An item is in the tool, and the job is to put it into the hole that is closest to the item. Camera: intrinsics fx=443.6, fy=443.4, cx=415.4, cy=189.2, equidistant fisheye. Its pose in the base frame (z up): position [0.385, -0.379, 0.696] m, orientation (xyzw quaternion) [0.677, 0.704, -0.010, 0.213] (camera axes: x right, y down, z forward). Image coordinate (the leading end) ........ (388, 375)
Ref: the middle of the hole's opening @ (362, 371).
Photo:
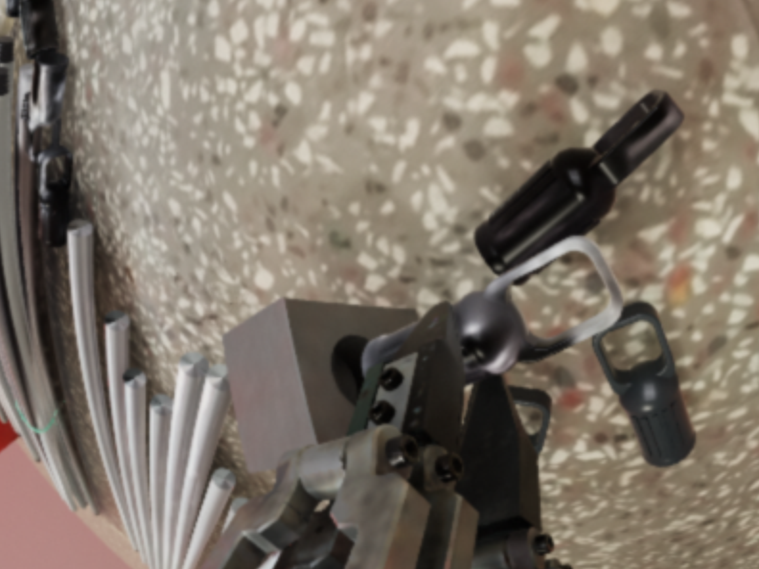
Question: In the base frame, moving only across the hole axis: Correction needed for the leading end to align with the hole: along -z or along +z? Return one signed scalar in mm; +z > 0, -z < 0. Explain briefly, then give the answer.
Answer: Move toward the bottom of the picture ≈ -4.8 mm, along [0.72, 0.55, 0.42]
Move to the far side ≈ -1.9 mm, along [0.33, 0.25, -0.91]
z: -4.8 × 0.42 + -1.9 × -0.91 = -0.3 mm
Answer: -0.3
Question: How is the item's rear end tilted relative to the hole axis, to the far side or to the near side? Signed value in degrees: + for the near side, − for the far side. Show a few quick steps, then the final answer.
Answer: Leading end at (388, 375)
50 mm back along its center line: (516, 319)
If it were straight, that would be at (512, 321)
The difference has a component of 5.3 px to the far side
At about 1.26 px/mm, that's 5.3 / 1.26 = 4.2 mm
Its rear end leans asin(4.2 / 50) = 5° that way, so its leading end points to the near side
Answer: -5
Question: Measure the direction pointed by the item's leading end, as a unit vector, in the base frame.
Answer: [0.58, -0.81, 0.08]
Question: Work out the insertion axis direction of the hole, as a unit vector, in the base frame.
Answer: [0.61, -0.80, 0.00]
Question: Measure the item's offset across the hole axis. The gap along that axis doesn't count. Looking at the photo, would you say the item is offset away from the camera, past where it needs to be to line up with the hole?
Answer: Yes
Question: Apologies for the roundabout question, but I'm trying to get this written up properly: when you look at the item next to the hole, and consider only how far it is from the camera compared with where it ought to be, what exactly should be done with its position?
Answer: Move it closer to the camera
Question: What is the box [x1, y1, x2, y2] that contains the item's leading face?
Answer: [360, 339, 412, 413]
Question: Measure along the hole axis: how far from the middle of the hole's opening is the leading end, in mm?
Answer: 8.6 mm
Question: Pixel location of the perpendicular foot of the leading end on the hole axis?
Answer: (379, 364)
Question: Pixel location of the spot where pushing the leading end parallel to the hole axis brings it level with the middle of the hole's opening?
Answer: (370, 382)
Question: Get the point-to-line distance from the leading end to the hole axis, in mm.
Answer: 5.2
